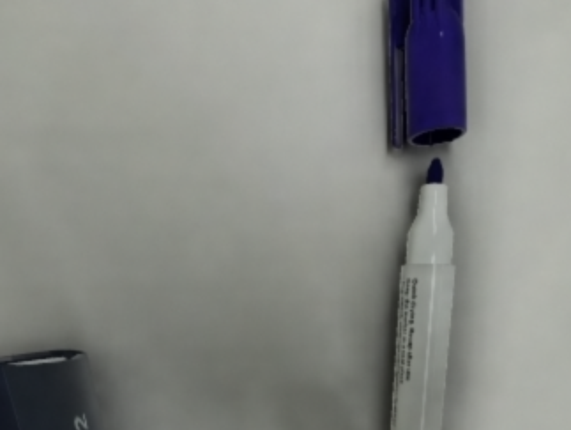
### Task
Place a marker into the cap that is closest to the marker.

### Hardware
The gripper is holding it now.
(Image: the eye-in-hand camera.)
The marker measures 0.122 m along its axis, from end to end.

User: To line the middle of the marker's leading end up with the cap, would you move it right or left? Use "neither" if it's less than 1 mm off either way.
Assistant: neither
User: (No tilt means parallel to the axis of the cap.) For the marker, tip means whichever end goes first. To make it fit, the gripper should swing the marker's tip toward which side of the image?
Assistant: Left
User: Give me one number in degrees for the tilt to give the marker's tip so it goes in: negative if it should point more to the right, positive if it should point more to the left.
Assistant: +6°
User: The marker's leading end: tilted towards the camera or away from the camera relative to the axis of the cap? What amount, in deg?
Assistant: Away, 4 degrees
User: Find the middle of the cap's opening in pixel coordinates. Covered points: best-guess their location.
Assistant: (436,136)
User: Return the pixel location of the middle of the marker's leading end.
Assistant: (436,157)
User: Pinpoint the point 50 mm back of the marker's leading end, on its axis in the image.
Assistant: (422,343)
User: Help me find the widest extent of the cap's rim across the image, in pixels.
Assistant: 51 px
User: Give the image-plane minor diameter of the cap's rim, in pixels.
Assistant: 15 px
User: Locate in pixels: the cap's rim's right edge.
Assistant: (462,132)
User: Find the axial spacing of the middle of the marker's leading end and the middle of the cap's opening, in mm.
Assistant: 5 mm
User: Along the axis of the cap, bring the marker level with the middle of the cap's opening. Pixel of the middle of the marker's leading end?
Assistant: (435,137)
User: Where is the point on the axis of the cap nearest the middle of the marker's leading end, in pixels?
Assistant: (437,157)
